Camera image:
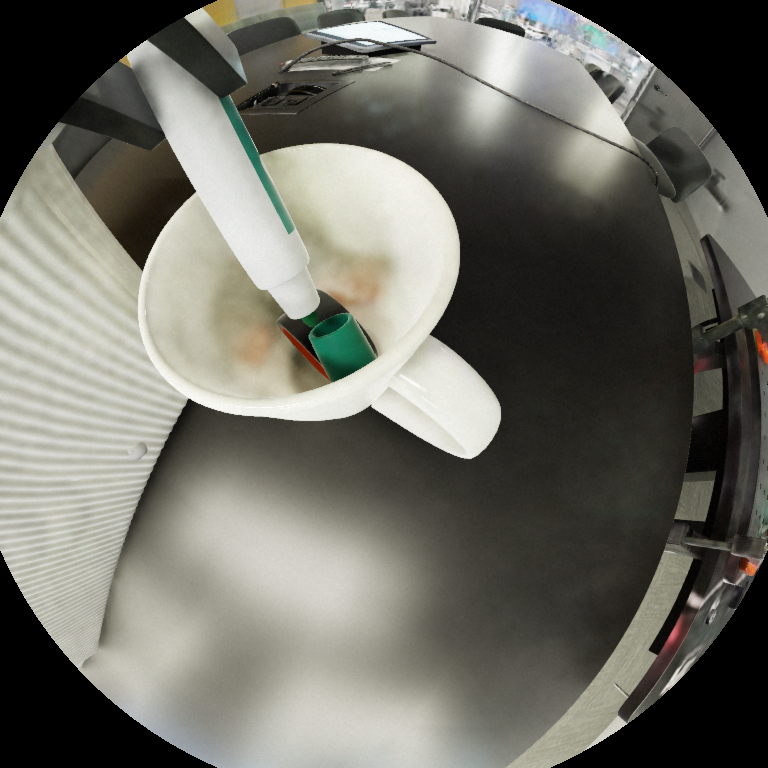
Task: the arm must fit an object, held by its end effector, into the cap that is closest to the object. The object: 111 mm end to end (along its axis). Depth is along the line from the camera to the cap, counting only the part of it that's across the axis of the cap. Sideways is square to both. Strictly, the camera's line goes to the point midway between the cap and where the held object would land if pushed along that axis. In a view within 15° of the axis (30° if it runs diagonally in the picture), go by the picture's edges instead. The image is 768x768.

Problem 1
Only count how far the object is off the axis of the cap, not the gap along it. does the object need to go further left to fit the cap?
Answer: no
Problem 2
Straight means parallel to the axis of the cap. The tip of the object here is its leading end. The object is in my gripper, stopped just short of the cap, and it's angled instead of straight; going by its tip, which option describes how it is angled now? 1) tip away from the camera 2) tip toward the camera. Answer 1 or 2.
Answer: 1
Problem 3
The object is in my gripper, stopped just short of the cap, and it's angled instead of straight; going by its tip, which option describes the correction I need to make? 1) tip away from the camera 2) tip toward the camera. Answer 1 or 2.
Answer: 2
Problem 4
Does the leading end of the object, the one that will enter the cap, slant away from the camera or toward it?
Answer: away
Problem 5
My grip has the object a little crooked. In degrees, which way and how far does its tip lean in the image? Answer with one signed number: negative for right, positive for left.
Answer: -3.0°
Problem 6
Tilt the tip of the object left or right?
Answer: Left
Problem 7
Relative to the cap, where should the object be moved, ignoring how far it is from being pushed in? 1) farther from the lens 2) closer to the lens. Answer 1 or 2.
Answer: 1
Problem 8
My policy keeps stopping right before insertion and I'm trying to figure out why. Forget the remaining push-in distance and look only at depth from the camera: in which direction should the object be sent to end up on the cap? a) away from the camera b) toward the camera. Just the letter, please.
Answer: a
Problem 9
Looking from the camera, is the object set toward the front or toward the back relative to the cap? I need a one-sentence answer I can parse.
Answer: It is set toward the front.
